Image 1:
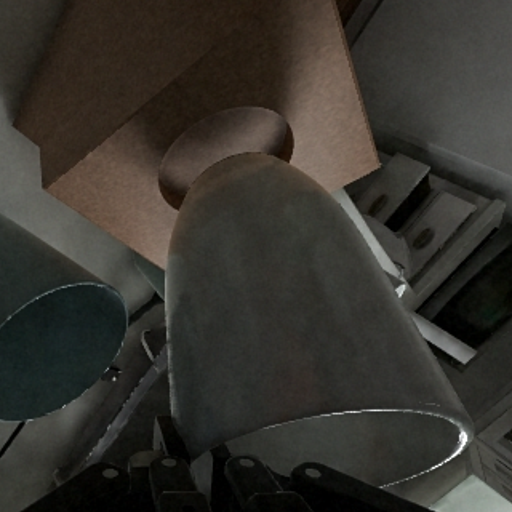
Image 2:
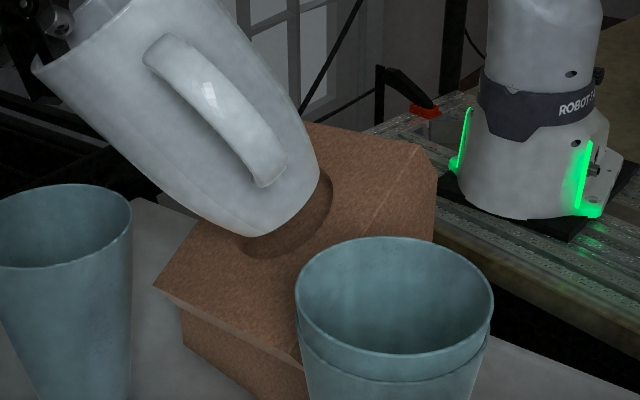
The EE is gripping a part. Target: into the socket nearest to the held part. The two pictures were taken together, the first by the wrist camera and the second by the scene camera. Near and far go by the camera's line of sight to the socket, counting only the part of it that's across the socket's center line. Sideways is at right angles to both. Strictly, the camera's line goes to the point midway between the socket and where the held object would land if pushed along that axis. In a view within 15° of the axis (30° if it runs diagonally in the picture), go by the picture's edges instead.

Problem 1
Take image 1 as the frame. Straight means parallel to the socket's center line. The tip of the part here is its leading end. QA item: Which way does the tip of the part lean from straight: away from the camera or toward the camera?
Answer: The tip leans 13° away from the camera.

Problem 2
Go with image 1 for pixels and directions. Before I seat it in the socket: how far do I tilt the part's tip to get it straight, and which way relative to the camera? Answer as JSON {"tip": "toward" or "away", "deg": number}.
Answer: {"tip": "toward", "deg": 13}

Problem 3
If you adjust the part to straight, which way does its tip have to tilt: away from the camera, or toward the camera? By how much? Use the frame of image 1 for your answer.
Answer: Toward the camera, 13 degrees

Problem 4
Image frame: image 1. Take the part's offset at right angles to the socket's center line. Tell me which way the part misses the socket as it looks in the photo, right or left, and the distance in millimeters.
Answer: Right, 2 millimeters

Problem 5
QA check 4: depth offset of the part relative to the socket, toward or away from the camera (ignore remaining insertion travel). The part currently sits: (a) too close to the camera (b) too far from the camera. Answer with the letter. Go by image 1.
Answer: b

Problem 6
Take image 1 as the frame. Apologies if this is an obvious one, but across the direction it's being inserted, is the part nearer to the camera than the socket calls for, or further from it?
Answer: further

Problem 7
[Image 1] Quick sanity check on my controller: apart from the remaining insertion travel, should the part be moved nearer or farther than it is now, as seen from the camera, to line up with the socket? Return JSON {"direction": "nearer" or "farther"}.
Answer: {"direction": "nearer"}
